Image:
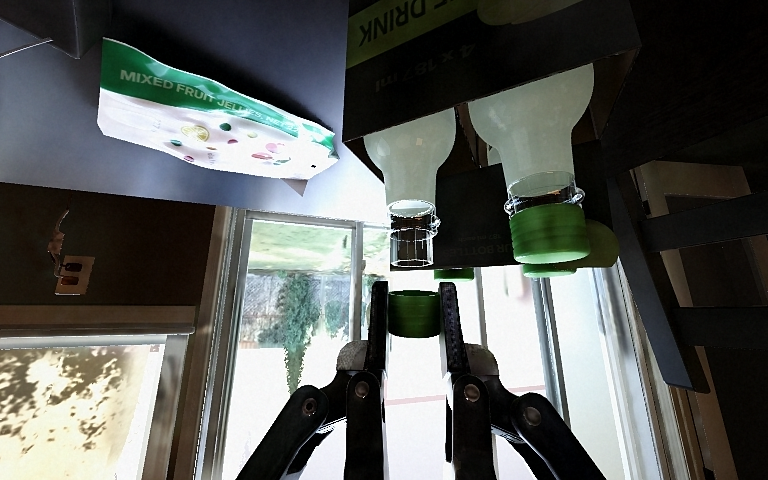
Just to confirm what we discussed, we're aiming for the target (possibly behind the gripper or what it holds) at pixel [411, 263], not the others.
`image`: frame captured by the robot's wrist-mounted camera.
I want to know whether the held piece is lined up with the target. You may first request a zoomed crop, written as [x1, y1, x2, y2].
[360, 230, 480, 350]
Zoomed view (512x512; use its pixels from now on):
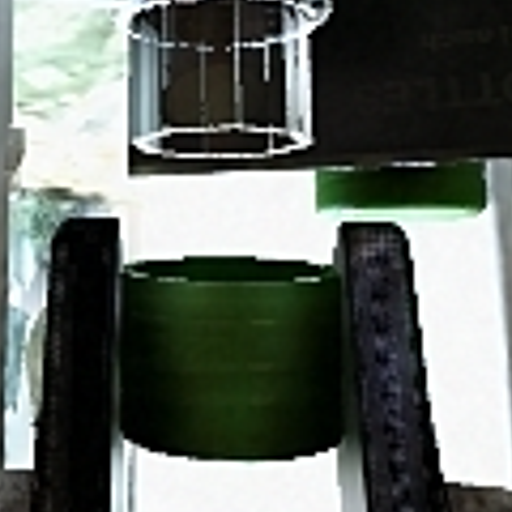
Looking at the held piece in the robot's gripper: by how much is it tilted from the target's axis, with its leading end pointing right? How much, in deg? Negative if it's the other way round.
1
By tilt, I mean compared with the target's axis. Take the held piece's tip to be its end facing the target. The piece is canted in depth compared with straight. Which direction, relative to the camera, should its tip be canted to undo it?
Away from the camera
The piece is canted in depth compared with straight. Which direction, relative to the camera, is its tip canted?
Toward the camera
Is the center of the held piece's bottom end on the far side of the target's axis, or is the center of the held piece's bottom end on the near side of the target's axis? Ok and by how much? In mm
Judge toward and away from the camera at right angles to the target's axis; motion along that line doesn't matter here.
Hard to tell from this view: probably between 4.0 mm to the near side and 8.0 mm to the far side. I'd look again from closer, or from another side.
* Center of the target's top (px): [221, 143]
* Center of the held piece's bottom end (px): [229, 268]
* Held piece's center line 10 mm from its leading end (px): [230, 362]
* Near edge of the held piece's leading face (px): [230, 284]
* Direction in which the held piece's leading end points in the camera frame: [0.00, -1.00, 0.06]
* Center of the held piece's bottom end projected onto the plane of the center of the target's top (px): [226, 143]
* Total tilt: 11°
